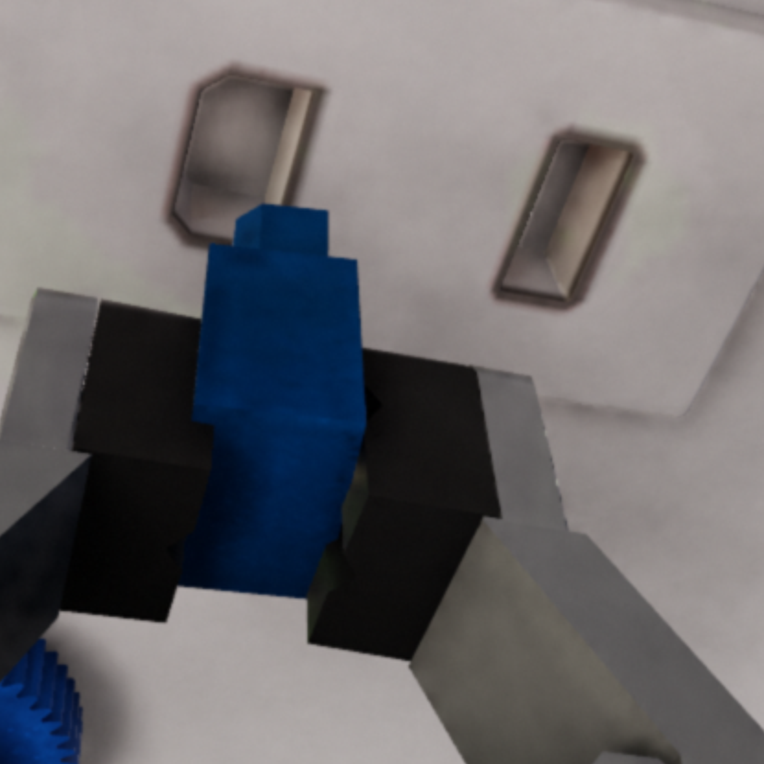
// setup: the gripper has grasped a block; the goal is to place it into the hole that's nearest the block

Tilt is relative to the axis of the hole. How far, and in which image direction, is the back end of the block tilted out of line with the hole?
5° to the left
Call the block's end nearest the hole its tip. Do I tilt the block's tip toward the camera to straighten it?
No.
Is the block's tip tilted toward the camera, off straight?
Yes.
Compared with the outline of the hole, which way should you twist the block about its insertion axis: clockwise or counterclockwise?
Twist it clockwise.
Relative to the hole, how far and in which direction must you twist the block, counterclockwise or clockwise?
Twist it 6° clockwise.
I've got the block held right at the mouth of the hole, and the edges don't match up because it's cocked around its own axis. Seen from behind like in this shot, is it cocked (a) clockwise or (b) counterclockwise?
b
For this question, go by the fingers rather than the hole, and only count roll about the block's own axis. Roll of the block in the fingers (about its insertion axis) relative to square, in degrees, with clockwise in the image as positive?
-5°
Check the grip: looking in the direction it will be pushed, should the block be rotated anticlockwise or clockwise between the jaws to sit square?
It should be rotated clockwise between the jaws.
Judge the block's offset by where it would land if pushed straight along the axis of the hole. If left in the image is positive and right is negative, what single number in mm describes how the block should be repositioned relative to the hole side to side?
+2 mm
